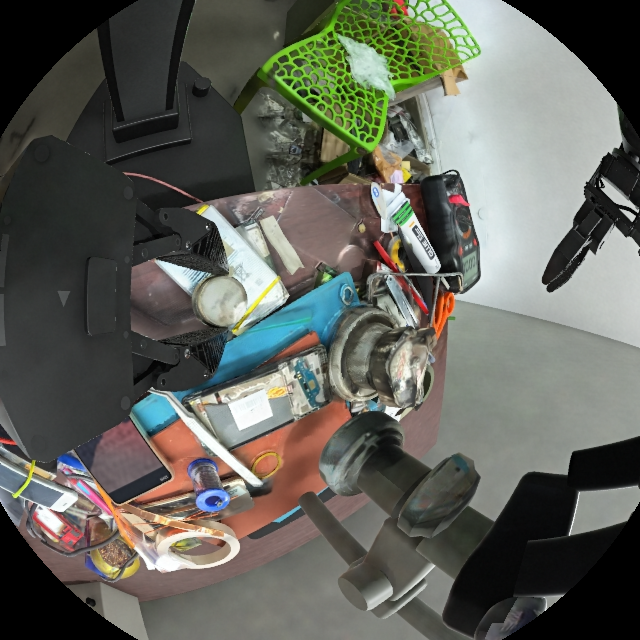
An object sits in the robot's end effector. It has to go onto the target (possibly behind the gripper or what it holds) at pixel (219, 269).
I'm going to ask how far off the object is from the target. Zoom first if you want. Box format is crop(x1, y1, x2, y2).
crop(0, 120, 330, 450)
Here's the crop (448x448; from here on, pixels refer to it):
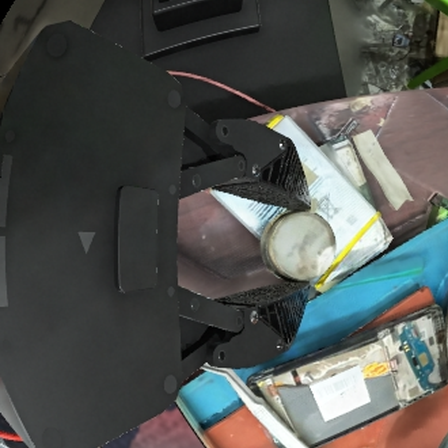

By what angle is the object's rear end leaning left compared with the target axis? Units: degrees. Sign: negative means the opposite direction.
-8

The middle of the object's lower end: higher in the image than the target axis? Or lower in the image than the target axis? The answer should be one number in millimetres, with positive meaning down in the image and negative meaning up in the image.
24.9

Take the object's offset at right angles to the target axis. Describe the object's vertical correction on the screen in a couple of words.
Move it up

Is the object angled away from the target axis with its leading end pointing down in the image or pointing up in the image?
down
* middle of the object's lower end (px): (294, 246)
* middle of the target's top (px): (298, 202)
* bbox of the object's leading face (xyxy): [260, 210, 326, 281]
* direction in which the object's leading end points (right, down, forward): [-0.64, -0.06, 0.77]
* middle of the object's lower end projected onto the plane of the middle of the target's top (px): (291, 243)
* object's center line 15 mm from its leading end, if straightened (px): (298, 250)
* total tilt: 11 degrees
